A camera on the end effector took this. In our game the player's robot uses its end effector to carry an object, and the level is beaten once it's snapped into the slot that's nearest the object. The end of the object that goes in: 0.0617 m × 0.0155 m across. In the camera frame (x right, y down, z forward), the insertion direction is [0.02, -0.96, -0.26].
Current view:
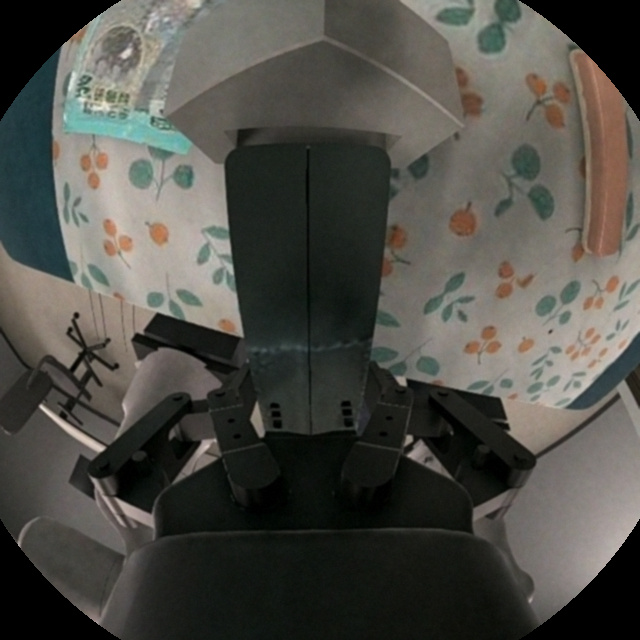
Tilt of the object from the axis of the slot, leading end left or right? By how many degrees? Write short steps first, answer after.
Leading end at (307,144)
50 mm back along its center line: (307,263)
If it were straight, that would be at (305,270)
The difference has a component of 2.5 px right
At about 2.47 px/mm, that's 2.5 / 2.47 = 1.0 mm
Its back end leans asin(1.0 / 50) = 1° that way, so its leading end points left
Final answer: 1 deg left
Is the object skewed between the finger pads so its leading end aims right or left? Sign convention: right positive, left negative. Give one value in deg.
0
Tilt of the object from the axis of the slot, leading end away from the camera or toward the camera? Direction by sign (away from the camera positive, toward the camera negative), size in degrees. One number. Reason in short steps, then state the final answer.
If it were straight, the object would be seen about 67° from end-on
It's seen about 83° from end-on
Its back end leans 83 - 67 = 16° away from the camera, so its leading end points toward the camera
Final answer: -16
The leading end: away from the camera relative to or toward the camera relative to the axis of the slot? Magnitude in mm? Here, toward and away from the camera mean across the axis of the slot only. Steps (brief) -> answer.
Leading end at (307,144), slot at (312,137)
Gap along the axis ≈ 3.7 mm
Pushed straight in, it lands at (308,136)
Its miss has a component of 0.1 px toward the camera
Scale that way ≈ 1.01 px/mm
Offset = 0.1 / 1.01 = 0.1 mm
Final answer: 0.1 mm toward
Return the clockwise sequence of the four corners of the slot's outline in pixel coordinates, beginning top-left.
(223,130), (402,136), (387,152), (235,148)
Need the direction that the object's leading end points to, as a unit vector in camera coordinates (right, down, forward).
[0.01, -0.85, -0.52]
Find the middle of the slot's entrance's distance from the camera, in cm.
10.9 cm
